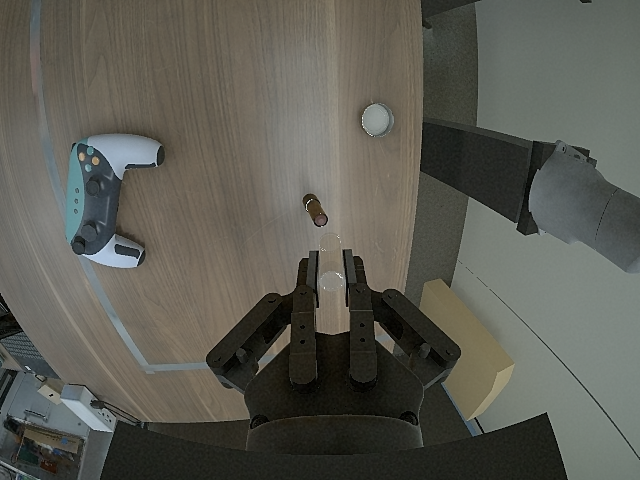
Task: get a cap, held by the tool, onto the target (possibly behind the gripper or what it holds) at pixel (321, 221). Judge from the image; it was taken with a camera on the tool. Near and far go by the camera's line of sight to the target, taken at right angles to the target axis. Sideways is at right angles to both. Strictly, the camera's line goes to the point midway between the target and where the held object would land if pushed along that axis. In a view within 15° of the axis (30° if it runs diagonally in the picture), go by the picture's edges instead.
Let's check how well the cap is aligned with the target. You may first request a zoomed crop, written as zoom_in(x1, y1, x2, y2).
zoom_in(290, 180, 390, 280)
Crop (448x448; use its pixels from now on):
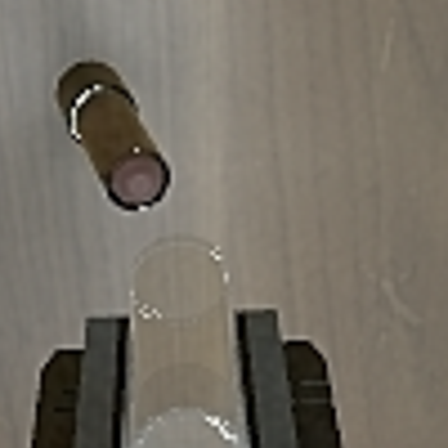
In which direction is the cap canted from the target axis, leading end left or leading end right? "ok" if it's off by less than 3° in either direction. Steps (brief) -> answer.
Leading end at (179, 276)
30 mm back along its center line: (183, 370)
If it were straight, that would be at (225, 361)
The difference has a component of 40.3 px left
At about 6.13 px/mm, that's 40.3 / 6.13 = 6.6 mm
Its back end leans asin(6.6 / 30) = 13° that way, so its leading end points right
Final answer: right
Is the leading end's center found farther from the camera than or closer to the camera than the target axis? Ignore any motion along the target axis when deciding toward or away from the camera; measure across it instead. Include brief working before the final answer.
Leading end at (179, 276), target at (140, 186)
Gap along the axis ≈ 46.7 mm
Pushed straight on, it lands at (126, 176)
Its miss has a component of 15.8 px closer to the camera
Scale that way ≈ 4.12 px/mm
Offset = 15.8 / 4.12 = 3.8 mm
Final answer: closer
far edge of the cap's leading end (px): (199, 314)
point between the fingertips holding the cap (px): (185, 385)
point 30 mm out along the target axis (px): (174, 247)
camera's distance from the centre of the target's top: 27.3 cm
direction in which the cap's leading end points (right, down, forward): [0.01, -0.50, 0.86]
